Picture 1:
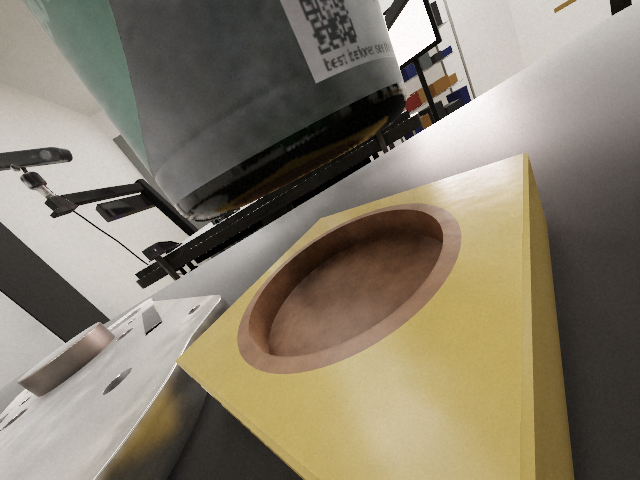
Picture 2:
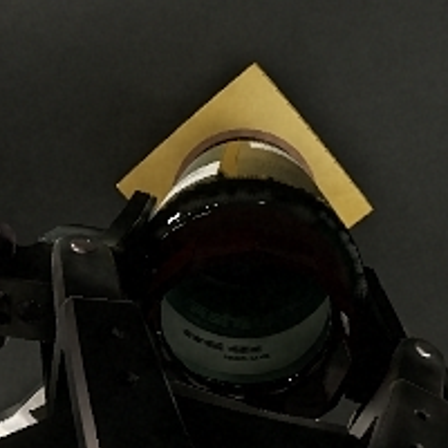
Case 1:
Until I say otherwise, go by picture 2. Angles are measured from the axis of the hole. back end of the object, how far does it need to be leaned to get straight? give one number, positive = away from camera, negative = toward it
+4°
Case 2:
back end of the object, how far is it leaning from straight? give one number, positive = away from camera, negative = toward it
-4°
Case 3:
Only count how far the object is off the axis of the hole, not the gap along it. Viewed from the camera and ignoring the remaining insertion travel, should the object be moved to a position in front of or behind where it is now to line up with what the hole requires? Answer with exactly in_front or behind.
behind
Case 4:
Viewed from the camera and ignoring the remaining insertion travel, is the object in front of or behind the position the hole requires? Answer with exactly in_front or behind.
in_front
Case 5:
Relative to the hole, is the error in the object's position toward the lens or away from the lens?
Toward the lens
